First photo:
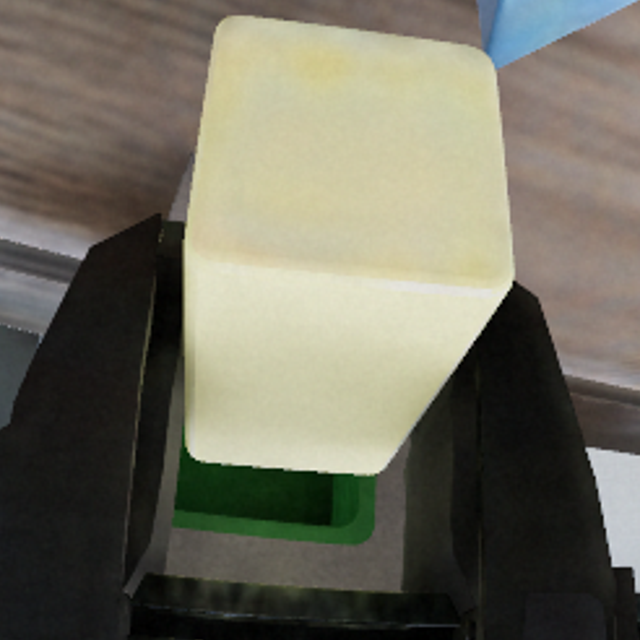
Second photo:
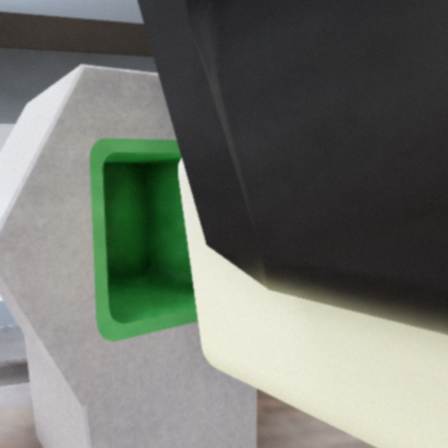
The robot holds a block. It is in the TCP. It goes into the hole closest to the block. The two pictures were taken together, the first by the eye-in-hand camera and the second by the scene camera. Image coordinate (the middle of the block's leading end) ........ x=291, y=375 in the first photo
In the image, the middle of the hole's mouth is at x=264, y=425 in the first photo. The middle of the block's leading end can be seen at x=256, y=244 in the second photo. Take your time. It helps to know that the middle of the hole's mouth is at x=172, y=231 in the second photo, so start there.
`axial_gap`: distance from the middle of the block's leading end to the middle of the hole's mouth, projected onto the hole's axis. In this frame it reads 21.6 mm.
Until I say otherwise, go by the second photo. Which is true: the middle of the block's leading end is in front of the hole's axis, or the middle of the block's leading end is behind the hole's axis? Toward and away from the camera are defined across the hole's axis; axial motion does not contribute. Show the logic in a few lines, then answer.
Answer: The second photo: leading end at x=256, y=244, hole at x=172, y=231
The first photo: leading end at x=291, y=375, hole at x=264, y=425
Let g be the gap along the axis, d the offset away from the second photo's camera, and s the offset downward in the second photo
s ≈ 0.0 mm
In the second photo it looks 12.7 mm out along the axis: 0.66 g + 0.75 d = 12.7
In the first photo it looks 2.1 mm across the axis (right is positive): -1.0 d + 0.06 s = 2.1
Solving: g = 21.6 mm, d = -2.1 mm
So: In front
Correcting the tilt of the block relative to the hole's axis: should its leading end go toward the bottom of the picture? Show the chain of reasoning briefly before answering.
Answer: Leading end at x=256, y=244
10 mm back along its center line: x=325, y=249
If it were straight, that would be at x=325, y=255
The difference has a component of 5.9 px toward the top of the picture
At about 7.68 px/mm, that's 5.9 / 7.68 = 0.8 mm
Its tail end leans asin(0.8 / 10) = 5° that way, so its leading end points toward the bottom of the picture
So: No
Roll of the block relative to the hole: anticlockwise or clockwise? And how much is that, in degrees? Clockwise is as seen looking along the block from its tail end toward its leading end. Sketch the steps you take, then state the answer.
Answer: Across its leading end, its midline runs from x=241, y=151 to x=272, y=345
Matched to the hole, that would run from x=242, y=151 to x=270, y=345
So it's rolled about 1° anticlockwise
So: Anticlockwise, 1 deg
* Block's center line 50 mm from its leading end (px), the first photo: x=342, y=198
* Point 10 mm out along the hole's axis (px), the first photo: x=270, y=402
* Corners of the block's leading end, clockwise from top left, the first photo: x=202, y=277, x=387, y=295, x=387, y=477, x=183, y=462
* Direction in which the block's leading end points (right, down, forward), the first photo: [-0.17, 0.52, 0.83]
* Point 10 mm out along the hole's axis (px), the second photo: x=208, y=236
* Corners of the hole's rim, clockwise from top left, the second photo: x=101, y=152, x=223, y=153, x=233, y=299, x=109, y=327
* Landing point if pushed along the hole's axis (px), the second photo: x=164, y=229
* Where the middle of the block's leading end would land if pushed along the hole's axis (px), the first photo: x=276, y=428
